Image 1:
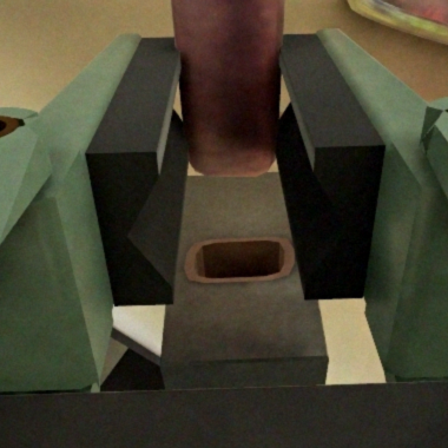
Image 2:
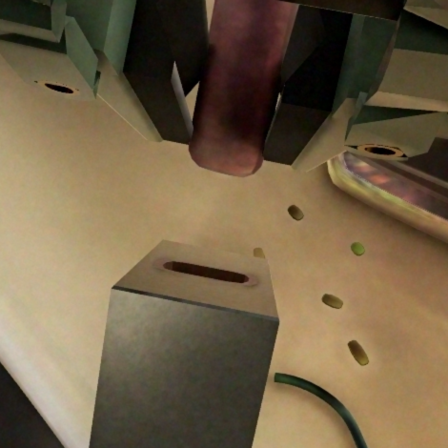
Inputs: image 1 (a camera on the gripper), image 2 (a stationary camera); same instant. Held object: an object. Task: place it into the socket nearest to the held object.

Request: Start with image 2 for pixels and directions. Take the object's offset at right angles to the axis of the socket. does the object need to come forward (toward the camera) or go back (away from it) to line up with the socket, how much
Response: forward, 2.6 mm

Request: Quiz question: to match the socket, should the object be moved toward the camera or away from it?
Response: Toward it

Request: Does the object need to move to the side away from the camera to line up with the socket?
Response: No
